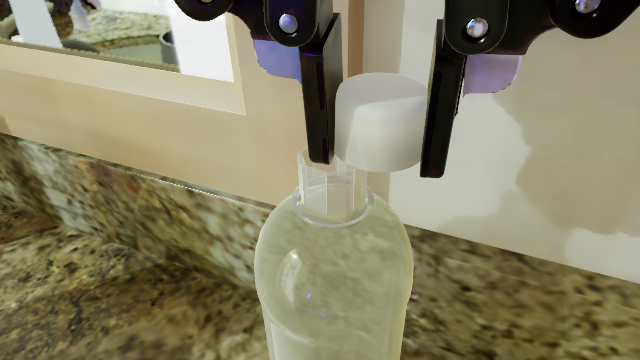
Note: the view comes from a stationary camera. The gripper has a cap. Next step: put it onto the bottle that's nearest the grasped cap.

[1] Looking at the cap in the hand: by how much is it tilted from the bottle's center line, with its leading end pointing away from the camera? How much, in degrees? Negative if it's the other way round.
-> 0
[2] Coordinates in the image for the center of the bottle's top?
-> [332, 154]
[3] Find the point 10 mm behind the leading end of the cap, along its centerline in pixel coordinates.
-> [380, 117]
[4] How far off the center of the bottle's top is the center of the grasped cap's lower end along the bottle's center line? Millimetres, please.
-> 4.4 mm
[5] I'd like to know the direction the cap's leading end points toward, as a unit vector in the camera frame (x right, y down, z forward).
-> [0.01, 0.82, 0.57]
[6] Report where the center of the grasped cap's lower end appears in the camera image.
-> [378, 147]
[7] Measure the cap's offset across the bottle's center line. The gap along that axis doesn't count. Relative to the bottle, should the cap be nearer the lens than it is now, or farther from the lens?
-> Farther
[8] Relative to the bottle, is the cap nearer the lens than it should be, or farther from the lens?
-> Nearer
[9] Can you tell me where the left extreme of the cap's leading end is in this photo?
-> [332, 145]
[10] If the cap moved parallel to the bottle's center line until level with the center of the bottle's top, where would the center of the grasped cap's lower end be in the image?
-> [377, 159]
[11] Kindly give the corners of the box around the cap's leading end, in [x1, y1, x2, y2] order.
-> [332, 125, 424, 172]
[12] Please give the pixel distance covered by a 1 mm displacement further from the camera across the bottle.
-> 1.7
